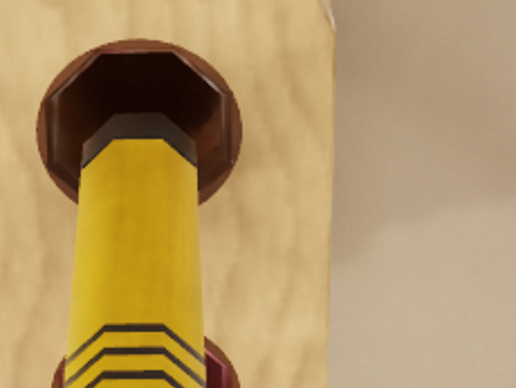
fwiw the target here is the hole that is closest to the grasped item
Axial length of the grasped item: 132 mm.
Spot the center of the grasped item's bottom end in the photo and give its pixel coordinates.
[139, 160]
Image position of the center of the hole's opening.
[138, 133]
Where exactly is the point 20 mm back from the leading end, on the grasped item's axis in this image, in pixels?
[138, 242]
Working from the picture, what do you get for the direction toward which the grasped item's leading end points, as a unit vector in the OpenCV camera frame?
[0.04, -0.44, 0.90]
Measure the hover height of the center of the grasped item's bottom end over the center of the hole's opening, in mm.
4.0
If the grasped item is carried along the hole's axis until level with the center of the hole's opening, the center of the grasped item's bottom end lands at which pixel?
[140, 144]
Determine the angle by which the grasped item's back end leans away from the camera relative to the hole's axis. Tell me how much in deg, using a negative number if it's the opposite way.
-1
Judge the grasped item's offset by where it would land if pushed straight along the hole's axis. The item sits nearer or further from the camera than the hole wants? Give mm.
Further, 1.5 mm.
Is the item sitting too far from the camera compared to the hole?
Yes
